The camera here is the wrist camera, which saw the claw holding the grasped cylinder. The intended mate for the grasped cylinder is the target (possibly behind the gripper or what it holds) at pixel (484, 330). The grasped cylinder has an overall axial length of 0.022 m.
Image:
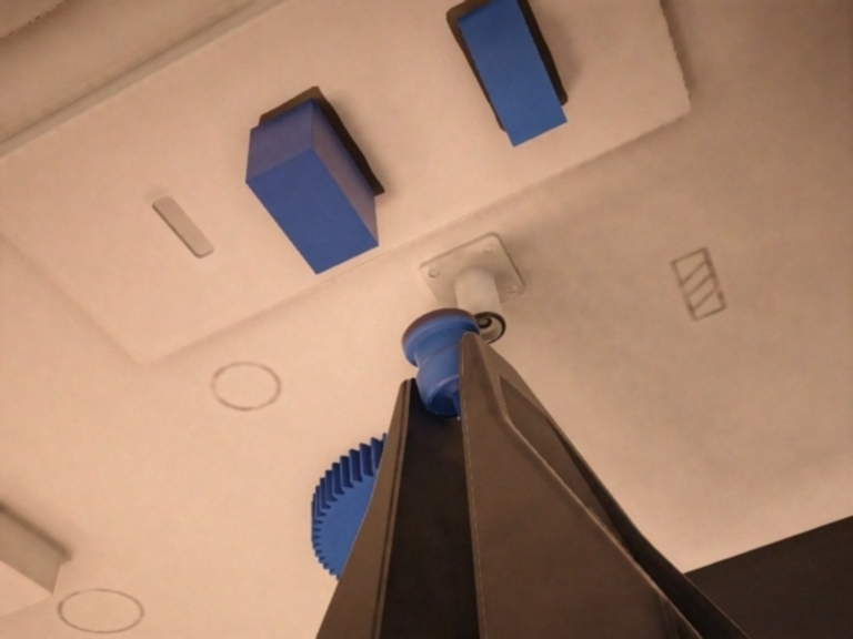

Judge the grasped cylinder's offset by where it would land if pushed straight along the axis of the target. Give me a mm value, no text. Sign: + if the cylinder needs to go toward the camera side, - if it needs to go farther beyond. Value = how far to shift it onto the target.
-5.8
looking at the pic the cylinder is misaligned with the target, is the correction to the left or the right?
to the right
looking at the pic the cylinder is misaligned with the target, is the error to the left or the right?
to the left
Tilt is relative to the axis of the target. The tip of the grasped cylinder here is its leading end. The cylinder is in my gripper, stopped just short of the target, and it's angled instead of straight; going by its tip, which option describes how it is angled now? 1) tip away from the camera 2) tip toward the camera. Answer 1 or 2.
2
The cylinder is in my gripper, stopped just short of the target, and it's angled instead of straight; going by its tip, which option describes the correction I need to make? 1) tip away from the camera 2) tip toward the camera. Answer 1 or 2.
1
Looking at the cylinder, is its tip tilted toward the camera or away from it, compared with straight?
toward
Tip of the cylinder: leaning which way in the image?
Left
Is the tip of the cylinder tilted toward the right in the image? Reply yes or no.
no
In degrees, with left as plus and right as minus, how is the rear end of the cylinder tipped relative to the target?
-8°
